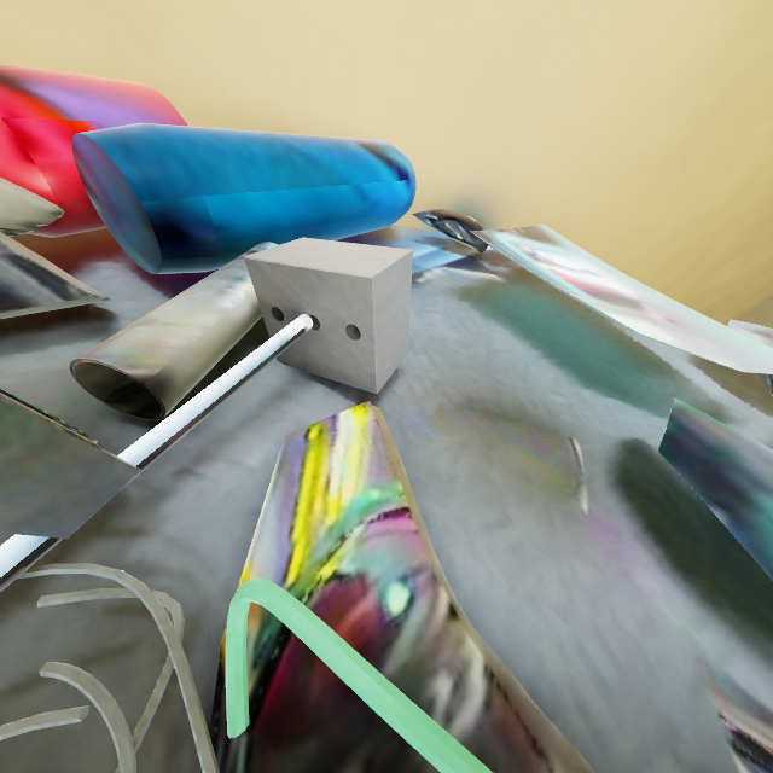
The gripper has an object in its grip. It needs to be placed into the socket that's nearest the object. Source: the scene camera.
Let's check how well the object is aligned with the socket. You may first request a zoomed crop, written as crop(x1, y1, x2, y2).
crop(230, 240, 360, 370)
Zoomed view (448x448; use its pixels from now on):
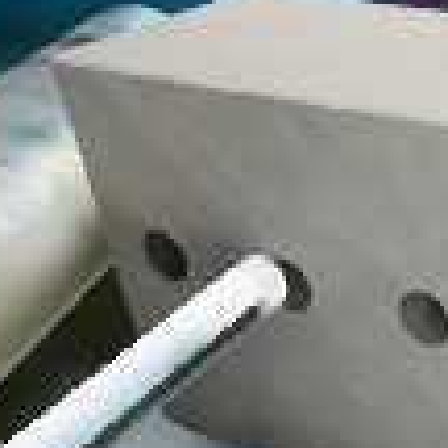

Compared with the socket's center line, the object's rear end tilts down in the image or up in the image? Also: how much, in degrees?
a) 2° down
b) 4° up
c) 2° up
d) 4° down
d

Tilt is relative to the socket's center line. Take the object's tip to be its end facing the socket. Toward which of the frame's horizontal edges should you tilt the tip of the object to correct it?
Toward the bottom edge

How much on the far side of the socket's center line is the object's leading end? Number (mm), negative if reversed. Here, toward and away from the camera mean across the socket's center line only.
1.4

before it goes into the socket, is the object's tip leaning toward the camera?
yes

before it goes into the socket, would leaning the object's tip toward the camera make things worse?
yes

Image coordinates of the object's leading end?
(268, 278)

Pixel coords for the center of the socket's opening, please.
(287, 285)

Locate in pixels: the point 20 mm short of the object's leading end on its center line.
(177, 351)

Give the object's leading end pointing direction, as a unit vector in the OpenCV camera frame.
[0.43, -0.65, 0.63]

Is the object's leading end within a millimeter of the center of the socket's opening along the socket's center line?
Yes

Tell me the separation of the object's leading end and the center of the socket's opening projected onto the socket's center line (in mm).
1.0

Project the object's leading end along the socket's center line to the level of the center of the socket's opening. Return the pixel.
(272, 275)

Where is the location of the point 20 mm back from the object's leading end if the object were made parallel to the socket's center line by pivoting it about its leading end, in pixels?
(173, 341)
